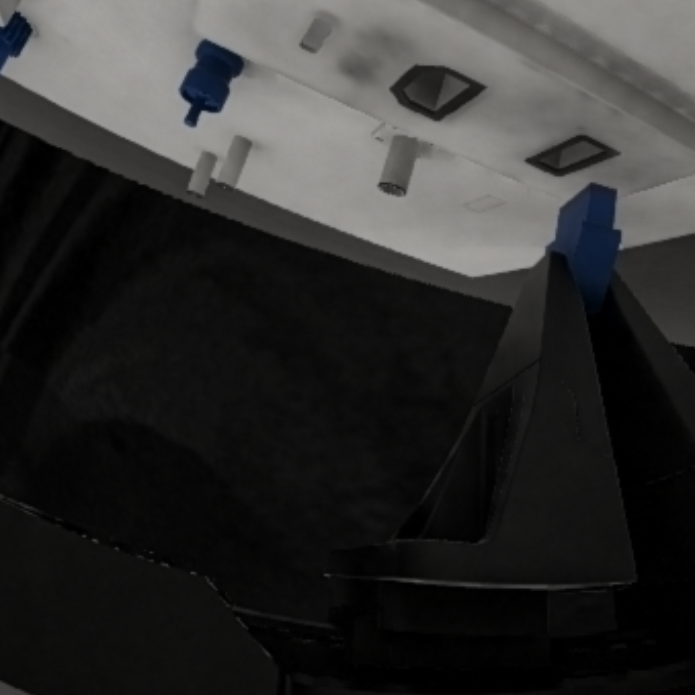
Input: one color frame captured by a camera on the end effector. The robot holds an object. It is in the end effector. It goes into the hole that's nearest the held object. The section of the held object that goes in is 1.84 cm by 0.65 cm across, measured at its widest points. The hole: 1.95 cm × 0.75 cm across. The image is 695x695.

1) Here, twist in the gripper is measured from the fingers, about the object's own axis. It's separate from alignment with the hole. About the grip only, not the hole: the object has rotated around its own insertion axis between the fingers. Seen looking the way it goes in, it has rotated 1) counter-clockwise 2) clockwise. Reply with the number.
1

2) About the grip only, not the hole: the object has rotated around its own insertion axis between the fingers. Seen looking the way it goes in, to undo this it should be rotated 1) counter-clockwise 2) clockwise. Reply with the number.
2

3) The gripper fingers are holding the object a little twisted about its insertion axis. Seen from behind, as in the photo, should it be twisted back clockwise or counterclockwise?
Clockwise

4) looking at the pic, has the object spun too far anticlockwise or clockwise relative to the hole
anticlockwise

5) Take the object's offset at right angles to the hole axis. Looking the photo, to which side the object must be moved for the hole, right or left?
Left

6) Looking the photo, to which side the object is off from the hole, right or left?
Right

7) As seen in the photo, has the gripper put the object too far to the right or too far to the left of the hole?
It has put it too far to the right.
